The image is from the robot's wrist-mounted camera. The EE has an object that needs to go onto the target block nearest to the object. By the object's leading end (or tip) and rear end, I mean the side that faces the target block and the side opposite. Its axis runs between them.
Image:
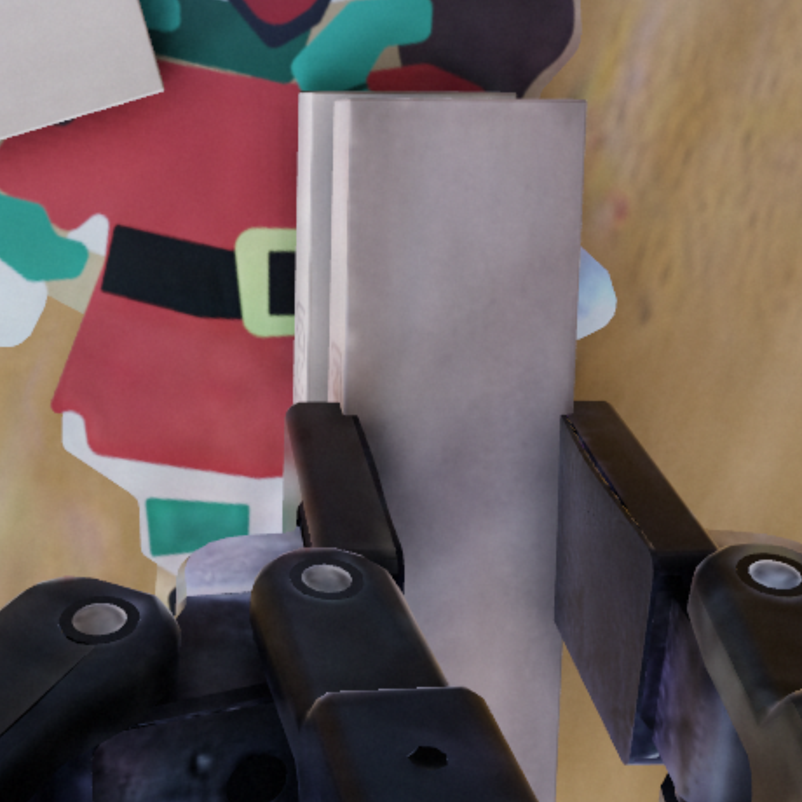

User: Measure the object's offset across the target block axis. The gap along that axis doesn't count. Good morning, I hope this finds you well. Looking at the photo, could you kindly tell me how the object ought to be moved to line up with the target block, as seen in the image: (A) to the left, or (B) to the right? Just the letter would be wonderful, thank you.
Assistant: A
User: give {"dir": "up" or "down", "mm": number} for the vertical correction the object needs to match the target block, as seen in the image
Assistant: {"dir": "up", "mm": 1}
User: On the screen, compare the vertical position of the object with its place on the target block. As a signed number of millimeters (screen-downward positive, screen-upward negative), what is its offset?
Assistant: +1 mm
